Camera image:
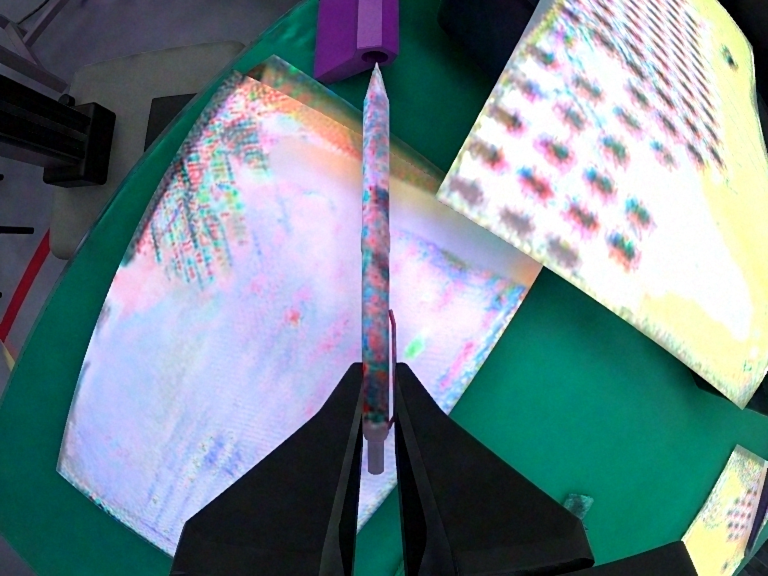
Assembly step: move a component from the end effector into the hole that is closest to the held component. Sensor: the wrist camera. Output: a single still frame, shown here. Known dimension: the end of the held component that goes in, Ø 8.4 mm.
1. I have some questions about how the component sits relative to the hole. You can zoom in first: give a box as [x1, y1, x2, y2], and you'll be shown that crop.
[300, 20, 430, 150]
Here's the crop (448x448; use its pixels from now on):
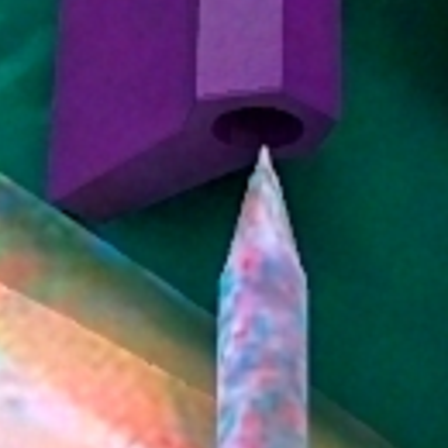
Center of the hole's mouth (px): (257, 128)
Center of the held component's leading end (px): (264, 148)
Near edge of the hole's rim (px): (258, 106)
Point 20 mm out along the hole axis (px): (254, 303)
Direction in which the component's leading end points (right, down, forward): [0.00, -1.00, 0.03]
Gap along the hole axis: 3 mm
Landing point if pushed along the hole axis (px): (264, 127)
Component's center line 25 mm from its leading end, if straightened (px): (261, 373)
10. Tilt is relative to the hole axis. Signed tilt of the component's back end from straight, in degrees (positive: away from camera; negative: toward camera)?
-6°
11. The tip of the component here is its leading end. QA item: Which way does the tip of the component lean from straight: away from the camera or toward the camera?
The tip leans 6° away from the camera.
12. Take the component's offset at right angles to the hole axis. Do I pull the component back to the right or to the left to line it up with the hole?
left
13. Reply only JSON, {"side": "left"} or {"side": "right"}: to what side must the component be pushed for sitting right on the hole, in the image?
{"side": "left"}
